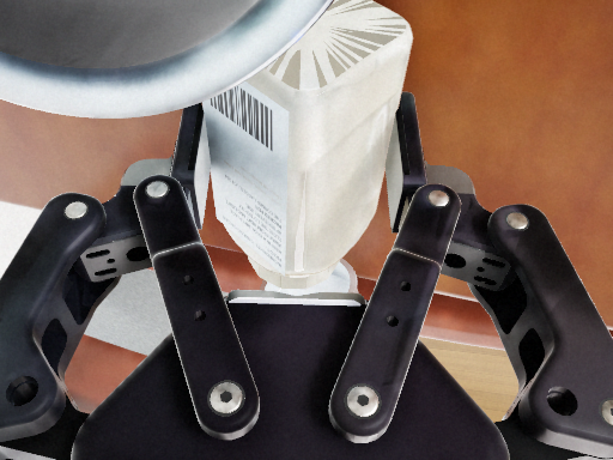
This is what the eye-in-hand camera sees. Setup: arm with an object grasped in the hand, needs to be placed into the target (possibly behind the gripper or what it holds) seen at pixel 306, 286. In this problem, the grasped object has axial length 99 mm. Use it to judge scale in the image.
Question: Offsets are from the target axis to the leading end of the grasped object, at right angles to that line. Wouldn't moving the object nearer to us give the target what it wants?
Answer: No
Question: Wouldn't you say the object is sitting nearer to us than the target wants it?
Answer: Yes
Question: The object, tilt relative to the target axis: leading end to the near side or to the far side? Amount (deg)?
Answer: 15.2 degrees to the far side
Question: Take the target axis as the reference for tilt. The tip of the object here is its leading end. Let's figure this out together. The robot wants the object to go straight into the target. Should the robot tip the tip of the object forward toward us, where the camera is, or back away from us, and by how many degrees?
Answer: Forward toward us, 15.2 degrees.
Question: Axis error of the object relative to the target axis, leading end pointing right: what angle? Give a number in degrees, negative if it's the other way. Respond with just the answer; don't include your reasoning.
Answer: -11.0
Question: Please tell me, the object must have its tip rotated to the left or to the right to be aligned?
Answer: To the right.
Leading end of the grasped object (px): [294, 250]
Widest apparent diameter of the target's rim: 87 px
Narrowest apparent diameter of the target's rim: 62 px
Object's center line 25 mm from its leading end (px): [296, 208]
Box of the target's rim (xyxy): [264, 255, 350, 320]
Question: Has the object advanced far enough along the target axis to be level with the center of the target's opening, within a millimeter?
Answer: No
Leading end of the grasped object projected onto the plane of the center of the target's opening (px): [307, 293]
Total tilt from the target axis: 18.7 degrees
